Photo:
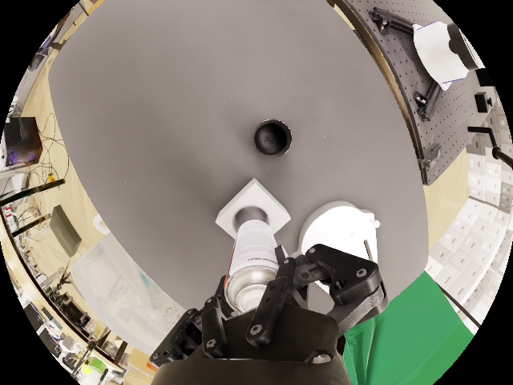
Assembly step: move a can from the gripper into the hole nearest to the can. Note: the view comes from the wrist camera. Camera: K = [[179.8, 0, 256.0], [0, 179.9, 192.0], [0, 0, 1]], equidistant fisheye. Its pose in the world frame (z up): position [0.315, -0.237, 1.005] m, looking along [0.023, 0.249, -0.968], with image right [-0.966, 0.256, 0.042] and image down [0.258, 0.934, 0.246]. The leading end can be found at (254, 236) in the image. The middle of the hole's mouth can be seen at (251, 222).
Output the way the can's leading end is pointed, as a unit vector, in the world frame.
[0.02, 0.16, -0.99]

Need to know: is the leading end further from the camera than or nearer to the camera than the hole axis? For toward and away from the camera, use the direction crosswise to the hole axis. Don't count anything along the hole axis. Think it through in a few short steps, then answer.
Leading end at (254, 236), hole at (251, 222)
Gap along the axis ≈ 11.5 mm
Pushed straight in, it lands at (254, 232)
Its miss has a component of 10.1 px further from the camera
Scale that way ≈ 0.59 px/mm
Offset = 10.1 / 0.59 = 17.1 mm
Final answer: Further

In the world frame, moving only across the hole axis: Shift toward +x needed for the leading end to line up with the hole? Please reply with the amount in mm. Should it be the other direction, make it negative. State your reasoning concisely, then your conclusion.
Move to the right ≈ -4.0 mm, along [-0.98, 0.21, 0.00]
Move further from the camera ≈ -17.2 mm, along [0.21, 0.98, 0.00]
x: -4.0 × -0.98 + -17.2 × 0.21 = 0.3 mm
Final answer: 0.3

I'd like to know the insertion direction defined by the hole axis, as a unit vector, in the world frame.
[0.00, 0.00, -1.00]

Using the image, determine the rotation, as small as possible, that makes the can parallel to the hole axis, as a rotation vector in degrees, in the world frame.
[-9, 1, 0]

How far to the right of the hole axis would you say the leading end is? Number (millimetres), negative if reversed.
4.0

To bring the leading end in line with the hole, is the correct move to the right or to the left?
Left

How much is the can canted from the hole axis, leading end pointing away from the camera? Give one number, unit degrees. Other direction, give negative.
9

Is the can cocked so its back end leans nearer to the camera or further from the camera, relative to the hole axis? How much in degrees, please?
9° nearer
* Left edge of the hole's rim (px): (233, 223)
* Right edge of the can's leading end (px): (272, 235)
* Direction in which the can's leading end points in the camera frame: [-0.02, -0.09, 1.00]
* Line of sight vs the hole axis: 24°
